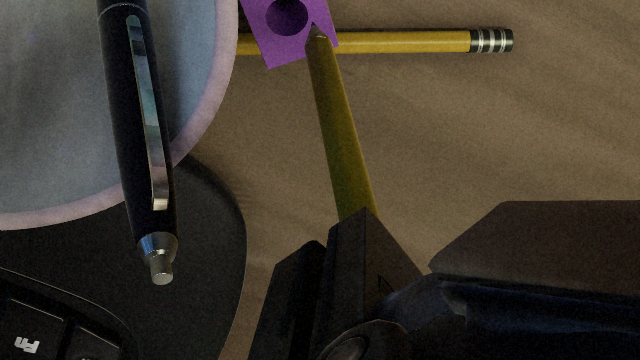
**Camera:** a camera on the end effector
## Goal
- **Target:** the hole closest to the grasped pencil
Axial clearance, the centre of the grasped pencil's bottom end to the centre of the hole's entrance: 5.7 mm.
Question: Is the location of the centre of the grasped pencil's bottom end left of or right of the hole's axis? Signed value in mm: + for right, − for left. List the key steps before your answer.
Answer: Leading end at (312, 22), hole at (287, 16)
Gap along the axis ≈ 5.7 mm
Pushed straight in, it lands at (310, 13)
Its miss has a component of 24.0 px right
Scale that way ≈ 3.58 px/mm
Offset = 24.0 / 3.58 = 6.7 mm
Final answer: 6.7
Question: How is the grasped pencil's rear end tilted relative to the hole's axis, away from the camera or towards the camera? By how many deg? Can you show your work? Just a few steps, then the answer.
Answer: If it were straight, the grasped pencil would be seen about 28° from end-on
It's seen about 23° from end-on
Its rear end leans 28 - 23 = 5° towards the camera, so its leading end points away from the camera
Final answer: Towards, 5°
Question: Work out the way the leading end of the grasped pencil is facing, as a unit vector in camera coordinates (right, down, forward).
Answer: [-0.10, -0.57, 0.82]
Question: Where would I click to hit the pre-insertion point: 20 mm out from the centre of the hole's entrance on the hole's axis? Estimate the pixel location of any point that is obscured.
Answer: (292, 52)
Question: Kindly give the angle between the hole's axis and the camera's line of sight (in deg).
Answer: 27°
